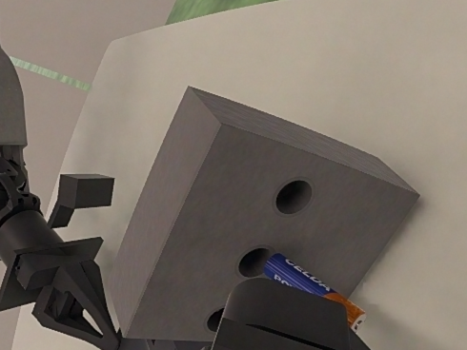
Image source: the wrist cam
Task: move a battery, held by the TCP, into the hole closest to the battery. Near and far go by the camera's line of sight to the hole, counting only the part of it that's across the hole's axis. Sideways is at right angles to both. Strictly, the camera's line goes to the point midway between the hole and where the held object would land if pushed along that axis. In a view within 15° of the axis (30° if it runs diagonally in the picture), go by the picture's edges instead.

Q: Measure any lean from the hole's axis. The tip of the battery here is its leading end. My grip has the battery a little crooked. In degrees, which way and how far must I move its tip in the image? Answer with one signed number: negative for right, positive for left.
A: -18°
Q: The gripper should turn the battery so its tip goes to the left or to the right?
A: So the tip goes to the right.
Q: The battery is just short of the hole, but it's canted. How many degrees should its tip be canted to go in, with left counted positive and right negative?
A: -18°
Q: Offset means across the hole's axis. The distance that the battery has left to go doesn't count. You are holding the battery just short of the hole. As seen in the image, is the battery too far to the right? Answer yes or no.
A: Yes
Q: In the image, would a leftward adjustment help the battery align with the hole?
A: Yes
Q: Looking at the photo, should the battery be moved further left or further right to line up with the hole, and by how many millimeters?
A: Further left, 5.2 mm
